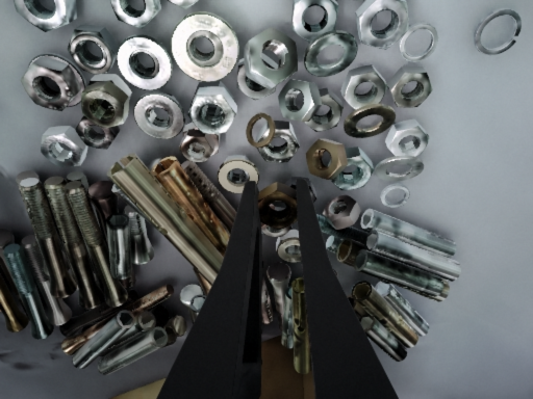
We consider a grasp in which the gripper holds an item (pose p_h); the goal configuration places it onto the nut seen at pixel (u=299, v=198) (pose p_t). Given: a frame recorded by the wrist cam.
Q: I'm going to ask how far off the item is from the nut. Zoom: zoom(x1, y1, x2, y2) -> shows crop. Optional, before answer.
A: zoom(190, 110, 340, 260)
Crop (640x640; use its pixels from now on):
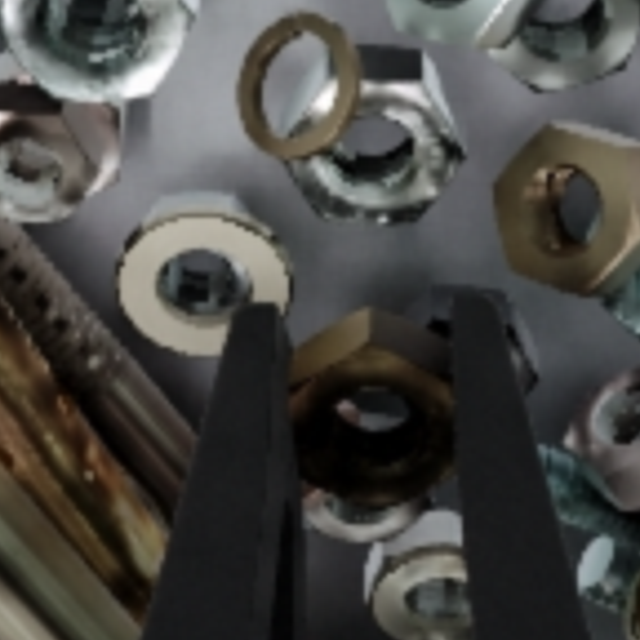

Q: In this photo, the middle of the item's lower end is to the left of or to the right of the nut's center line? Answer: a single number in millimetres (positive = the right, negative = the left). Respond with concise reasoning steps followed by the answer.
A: Leading end at (375, 388), nut at (463, 378)
Gap along the axis ≈ 8.7 mm
Pushed straight on, it lands at (375, 326)
Its miss has a component of 85.9 px to the left
Scale that way ≈ 10.89 px/mm
Offset = 85.9 / 10.89 = 7.9 mm
Answer: -7.9

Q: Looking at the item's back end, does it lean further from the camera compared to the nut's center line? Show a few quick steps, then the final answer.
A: If it were straight, the item would be seen about 40° from end-on
It's seen about 32° from end-on
Its back end leans 40 - 32 = 8° nearer to the camera, so its leading end points further from the camera
Answer: no

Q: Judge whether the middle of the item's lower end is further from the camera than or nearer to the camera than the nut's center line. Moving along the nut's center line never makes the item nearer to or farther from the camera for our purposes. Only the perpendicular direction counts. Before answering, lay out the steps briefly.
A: Leading end at (375, 388), nut at (463, 378)
Gap along the axis ≈ 8.7 mm
Pushed straight on, it lands at (375, 326)
Its miss has a component of 55.4 px nearer to the camera
Scale that way ≈ 8.45 px/mm
Offset = 55.4 / 8.45 = 6.6 mm
Answer: nearer
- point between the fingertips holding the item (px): (368, 321)
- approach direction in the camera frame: [0.02, -0.64, 0.77]
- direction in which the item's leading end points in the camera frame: [0.03, -0.52, 0.85]
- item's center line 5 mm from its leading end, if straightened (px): (376, 426)
